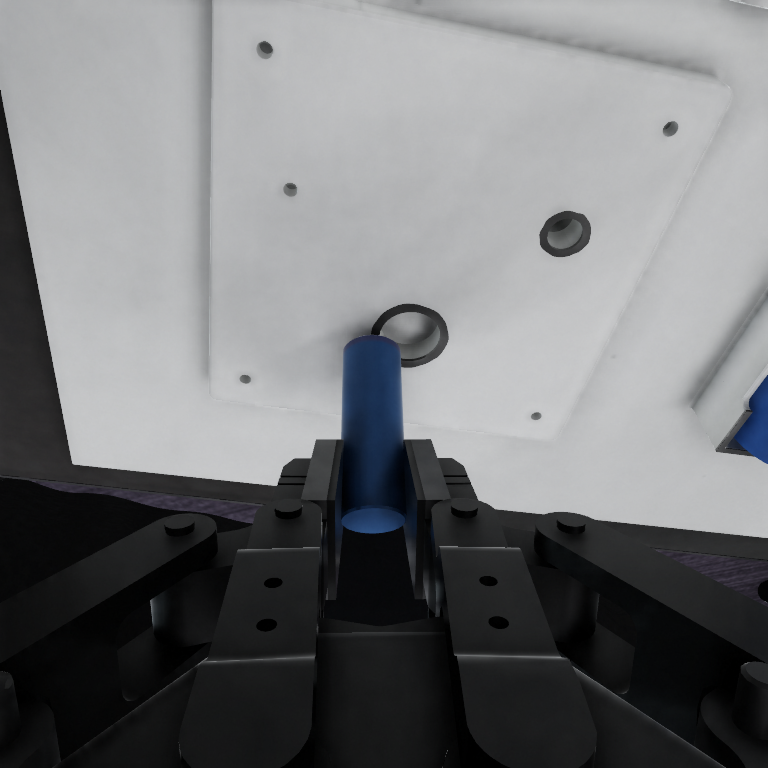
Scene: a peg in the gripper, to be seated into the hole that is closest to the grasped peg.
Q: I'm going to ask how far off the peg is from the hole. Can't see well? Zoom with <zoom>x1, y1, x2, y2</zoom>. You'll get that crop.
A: <zoom>210, 290, 550, 630</zoom>
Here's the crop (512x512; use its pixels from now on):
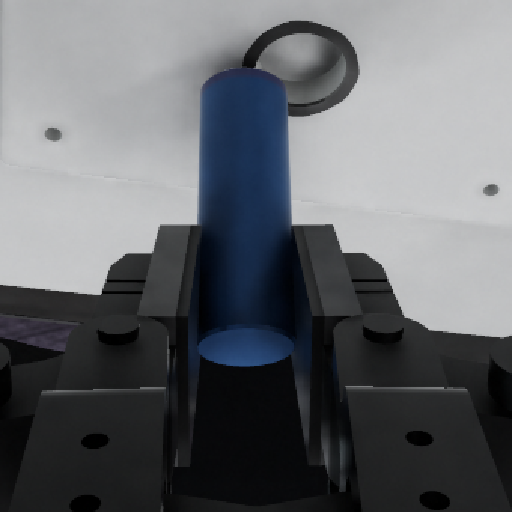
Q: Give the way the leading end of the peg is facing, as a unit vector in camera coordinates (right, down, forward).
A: [-0.02, -0.83, 0.56]
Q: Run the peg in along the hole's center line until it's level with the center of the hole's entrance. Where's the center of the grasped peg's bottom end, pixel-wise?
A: (243, 79)
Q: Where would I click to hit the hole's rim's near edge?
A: (300, 32)
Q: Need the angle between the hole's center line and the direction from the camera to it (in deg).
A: 36.7
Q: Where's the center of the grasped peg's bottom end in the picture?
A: (243, 92)
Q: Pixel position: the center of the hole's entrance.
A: (301, 71)
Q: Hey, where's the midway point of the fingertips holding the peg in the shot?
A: (245, 296)
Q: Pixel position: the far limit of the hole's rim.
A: (301, 107)
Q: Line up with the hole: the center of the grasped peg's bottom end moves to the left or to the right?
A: right
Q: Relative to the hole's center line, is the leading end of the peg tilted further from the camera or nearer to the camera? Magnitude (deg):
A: 14.9° nearer
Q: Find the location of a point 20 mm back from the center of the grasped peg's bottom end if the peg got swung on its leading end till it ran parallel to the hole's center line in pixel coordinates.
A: (243, 165)
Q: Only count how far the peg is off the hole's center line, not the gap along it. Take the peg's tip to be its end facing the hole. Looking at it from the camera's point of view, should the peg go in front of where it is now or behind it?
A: front
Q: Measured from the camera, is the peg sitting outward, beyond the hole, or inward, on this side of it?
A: Outward
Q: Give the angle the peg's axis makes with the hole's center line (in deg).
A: 14.9
